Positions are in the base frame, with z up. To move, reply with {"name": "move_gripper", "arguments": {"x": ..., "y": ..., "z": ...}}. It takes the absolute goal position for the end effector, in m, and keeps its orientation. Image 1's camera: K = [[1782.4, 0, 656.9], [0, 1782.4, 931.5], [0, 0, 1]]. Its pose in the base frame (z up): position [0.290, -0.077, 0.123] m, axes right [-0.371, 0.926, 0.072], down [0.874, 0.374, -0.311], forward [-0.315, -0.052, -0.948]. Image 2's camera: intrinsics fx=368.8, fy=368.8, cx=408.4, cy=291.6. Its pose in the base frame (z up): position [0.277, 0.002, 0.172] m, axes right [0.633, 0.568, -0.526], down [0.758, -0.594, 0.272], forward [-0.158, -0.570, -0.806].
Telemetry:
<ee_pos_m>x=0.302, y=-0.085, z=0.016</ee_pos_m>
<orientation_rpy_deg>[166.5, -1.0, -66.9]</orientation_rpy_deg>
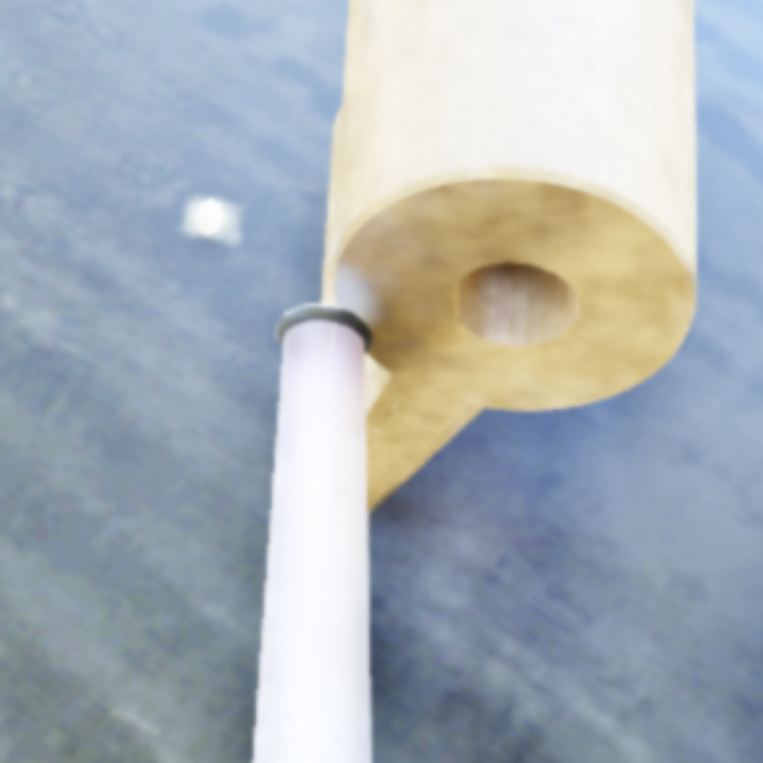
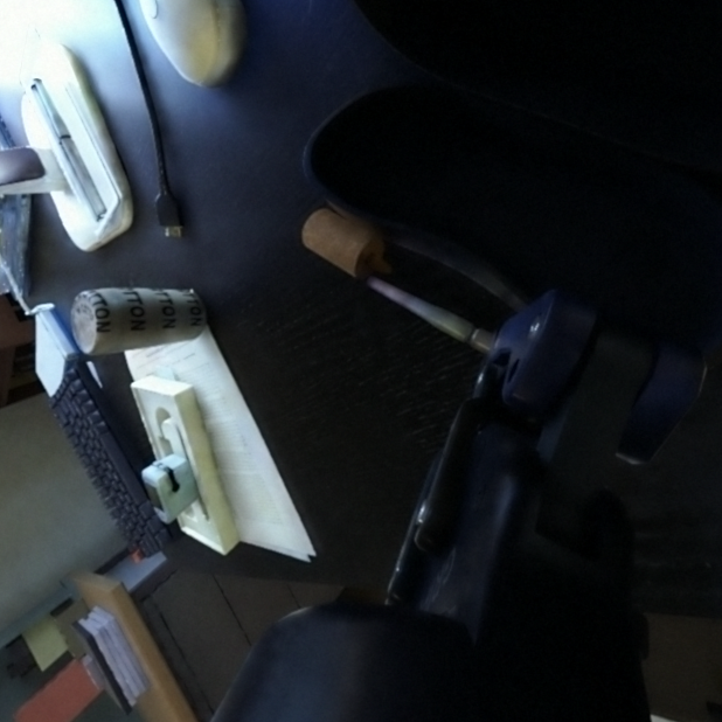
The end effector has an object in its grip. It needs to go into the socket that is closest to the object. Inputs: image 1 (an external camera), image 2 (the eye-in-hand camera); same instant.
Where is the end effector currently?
x=0.302, y=-0.085, z=0.016

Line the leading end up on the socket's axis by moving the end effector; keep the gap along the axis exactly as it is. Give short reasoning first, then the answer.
Now at x=0.302, y=-0.085, z=0.016
Move by x=-0.004, y=0.011, z=0.002
x: 0.302 - 0.004 = 0.298
y: -0.085 + 0.011 = -0.074
z: 0.016 + 0.002 = 0.018
So: {"name": "move_gripper", "arguments": {"x": 0.298, "y": -0.074, "z": 0.018}}

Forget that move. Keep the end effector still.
{"name": "move_gripper", "arguments": {"x": 0.302, "y": -0.085, "z": 0.016}}
